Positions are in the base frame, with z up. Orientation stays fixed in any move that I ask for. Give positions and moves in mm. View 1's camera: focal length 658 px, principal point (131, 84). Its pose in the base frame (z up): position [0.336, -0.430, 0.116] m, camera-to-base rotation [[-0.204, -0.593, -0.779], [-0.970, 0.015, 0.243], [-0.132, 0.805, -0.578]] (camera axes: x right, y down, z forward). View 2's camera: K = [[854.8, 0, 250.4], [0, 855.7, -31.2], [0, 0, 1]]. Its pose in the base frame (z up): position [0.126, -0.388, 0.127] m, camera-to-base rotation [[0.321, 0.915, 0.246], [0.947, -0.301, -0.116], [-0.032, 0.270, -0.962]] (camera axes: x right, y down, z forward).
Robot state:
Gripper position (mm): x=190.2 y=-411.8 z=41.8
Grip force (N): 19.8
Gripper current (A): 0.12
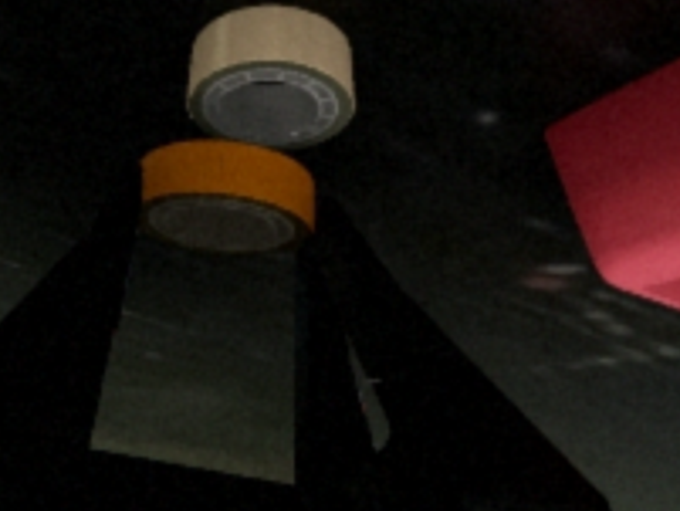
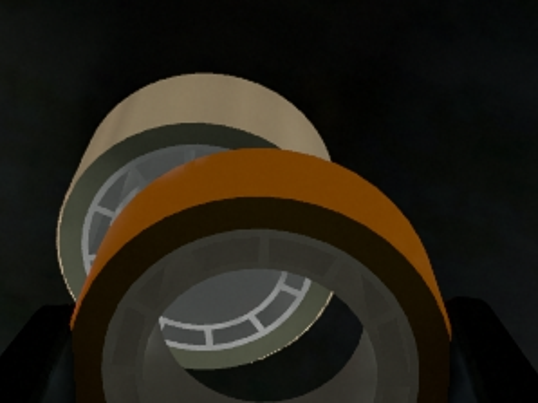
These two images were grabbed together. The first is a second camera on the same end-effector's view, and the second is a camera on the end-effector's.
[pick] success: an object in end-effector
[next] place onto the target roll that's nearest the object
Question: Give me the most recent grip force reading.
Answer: 19.8 N
